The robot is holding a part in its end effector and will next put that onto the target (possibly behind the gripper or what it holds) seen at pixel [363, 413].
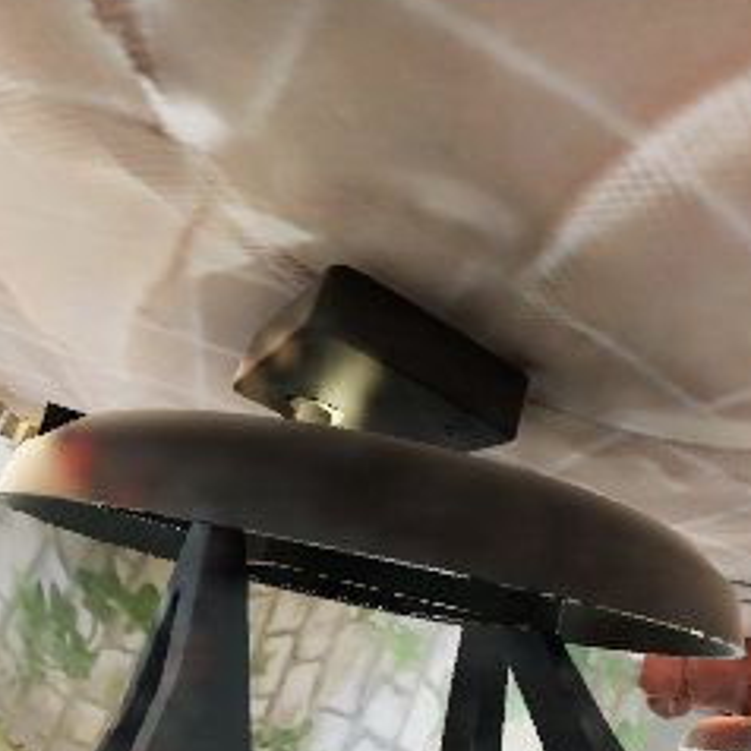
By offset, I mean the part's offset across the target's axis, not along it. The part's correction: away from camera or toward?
Away from the camera.

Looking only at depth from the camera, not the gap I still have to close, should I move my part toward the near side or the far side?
Toward the far side.

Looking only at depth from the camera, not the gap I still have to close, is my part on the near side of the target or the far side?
It's on the near side.

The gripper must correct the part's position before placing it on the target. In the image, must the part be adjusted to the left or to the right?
To the left

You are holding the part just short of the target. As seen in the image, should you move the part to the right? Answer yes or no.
No

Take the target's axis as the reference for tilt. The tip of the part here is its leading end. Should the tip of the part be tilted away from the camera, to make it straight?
Yes

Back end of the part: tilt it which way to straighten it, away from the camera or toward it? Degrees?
Toward the camera, 4°

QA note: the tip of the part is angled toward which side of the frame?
Left
